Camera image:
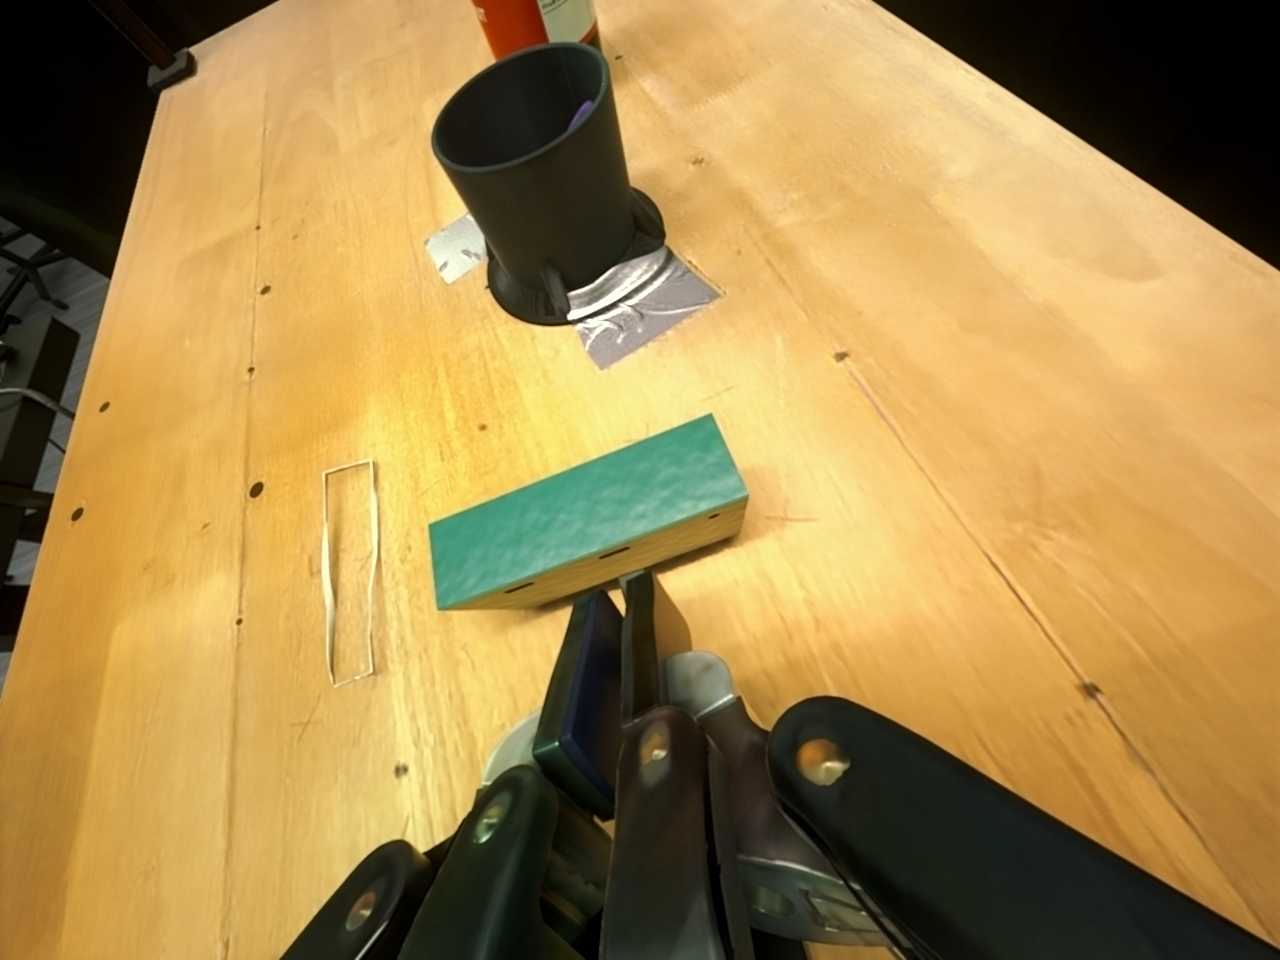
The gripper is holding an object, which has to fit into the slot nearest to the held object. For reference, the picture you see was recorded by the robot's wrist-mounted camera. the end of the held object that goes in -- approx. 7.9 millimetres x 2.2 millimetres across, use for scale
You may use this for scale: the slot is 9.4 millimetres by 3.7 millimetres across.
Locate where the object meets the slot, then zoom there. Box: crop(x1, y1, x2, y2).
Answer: crop(580, 510, 680, 610)
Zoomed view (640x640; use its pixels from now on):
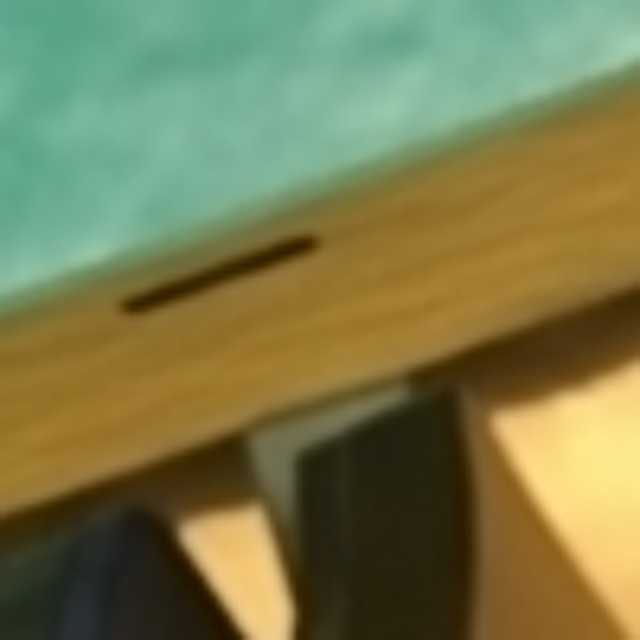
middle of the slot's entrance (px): x=219, y=275
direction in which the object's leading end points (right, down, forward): [-0.29, -0.87, 0.39]
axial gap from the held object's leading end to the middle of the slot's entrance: 7.1 mm
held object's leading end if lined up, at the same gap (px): x=264, y=429
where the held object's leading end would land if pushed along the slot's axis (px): x=279, y=237

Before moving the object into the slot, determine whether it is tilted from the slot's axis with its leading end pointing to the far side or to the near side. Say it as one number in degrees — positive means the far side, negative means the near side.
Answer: 1

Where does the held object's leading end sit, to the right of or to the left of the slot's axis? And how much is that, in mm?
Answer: right, 3.0 mm

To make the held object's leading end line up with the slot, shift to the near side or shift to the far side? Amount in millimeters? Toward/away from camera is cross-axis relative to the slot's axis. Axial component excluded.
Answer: far side, 3.7 mm
